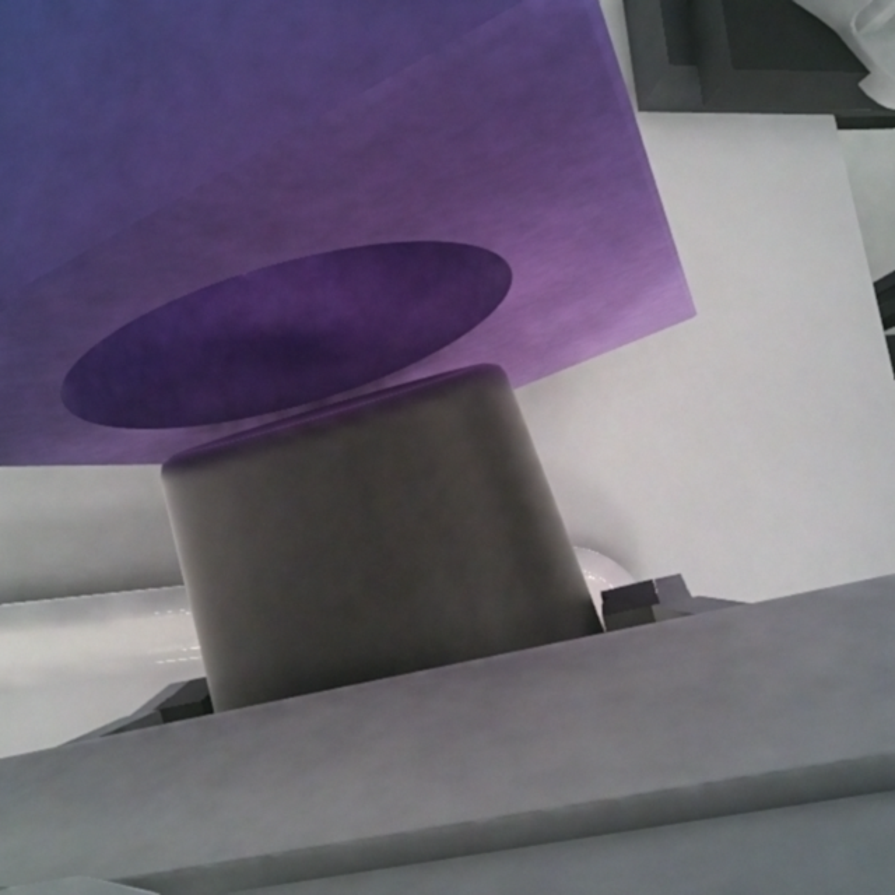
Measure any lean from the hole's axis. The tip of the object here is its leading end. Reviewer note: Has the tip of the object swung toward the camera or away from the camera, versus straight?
The tip has swung 14.3° toward the camera.
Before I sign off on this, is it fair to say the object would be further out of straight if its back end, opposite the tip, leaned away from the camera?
Yes
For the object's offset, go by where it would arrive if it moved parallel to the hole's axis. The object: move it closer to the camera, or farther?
Closer
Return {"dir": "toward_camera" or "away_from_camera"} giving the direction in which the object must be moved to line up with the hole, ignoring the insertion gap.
{"dir": "toward_camera"}
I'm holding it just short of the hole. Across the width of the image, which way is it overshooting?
To the right.
